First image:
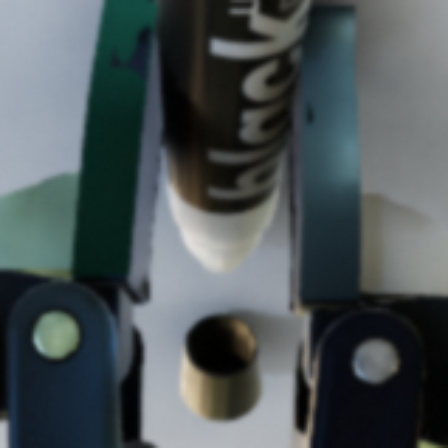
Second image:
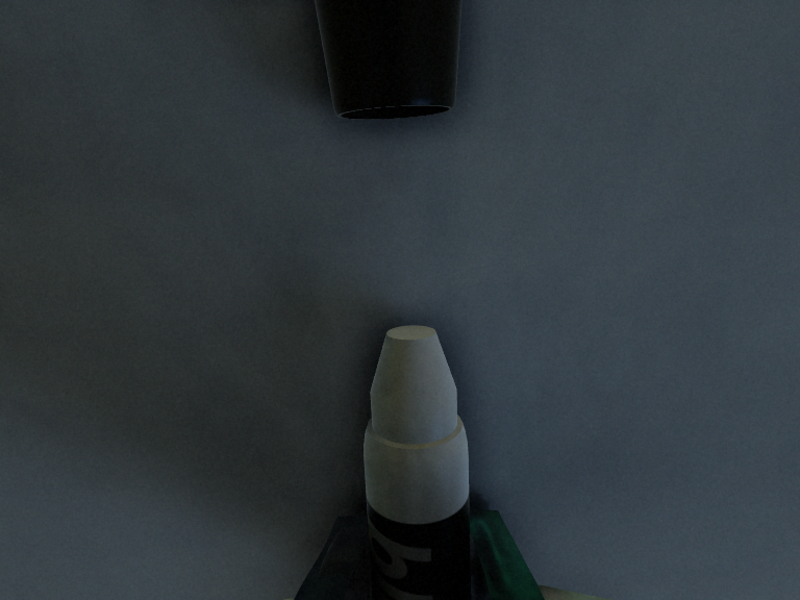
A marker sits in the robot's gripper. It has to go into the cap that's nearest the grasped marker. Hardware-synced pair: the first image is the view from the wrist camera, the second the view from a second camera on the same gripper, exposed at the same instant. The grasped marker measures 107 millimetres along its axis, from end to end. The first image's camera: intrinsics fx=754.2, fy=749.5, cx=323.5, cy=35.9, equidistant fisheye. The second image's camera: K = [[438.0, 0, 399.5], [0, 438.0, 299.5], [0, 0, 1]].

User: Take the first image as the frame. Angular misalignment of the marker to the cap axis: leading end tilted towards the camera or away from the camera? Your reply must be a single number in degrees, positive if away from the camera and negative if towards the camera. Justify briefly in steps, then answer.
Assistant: Leading end at (220, 254)
50 mm back along its center line: (228, 71)
If it were straight, that would be at (225, 48)
The difference has a component of 21.7 px towards the camera
At about 4.82 px/mm, that's 21.7 / 4.82 = 4.5 mm
Its tail end leans asin(4.5 / 50) = 5° that way, so its leading end points away from the camera
=> 5
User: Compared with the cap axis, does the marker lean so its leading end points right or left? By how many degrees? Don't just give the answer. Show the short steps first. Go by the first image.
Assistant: Leading end at (220, 254)
50 mm back along its center line: (228, 71)
If it were straight, that would be at (225, 48)
The difference has a component of 3.6 px right
At about 7.36 px/mm, that's 3.6 / 7.36 = 0.5 mm
Its tail end leans asin(0.5 / 50) = 1° that way, so its leading end points left
=> 1° left
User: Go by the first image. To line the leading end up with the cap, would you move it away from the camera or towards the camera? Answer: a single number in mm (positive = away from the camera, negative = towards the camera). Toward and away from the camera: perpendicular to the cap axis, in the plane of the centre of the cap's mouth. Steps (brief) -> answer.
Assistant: The first image: leading end at (220, 254), cap at (221, 344)
The second image: leading end at (411, 332), cap at (395, 113)
Let g be the gap along the axis, d the offset away from the first image's camera, and s the offset to the right in the first image
s ≈ -0.4 mm
In the first image it looks 17.0 mm out along the axis: 0.46 g + 0.89 d = 17.0
In the second image it looks 32.8 mm out along the axis: 1.0 g + 0.1 d + 0.01 s = 32.8
Solving: g = 32.6 mm, d = 2.3 mm
=> -2.3
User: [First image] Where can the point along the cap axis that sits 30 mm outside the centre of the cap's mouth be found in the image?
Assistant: (222, 272)
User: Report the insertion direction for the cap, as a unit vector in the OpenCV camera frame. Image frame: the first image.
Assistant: [-0.11, 0.77, 0.62]
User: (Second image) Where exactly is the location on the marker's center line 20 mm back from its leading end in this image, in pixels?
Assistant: (415, 443)
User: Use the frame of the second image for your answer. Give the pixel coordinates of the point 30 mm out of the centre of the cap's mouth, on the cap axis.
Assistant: (407, 321)
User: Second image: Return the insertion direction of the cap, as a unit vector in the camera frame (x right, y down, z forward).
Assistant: [-0.06, -0.95, -0.30]
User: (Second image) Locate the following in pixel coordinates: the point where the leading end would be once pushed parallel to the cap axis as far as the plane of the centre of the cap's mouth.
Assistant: (398, 114)
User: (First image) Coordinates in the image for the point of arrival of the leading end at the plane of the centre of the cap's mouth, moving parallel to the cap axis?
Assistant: (220, 335)
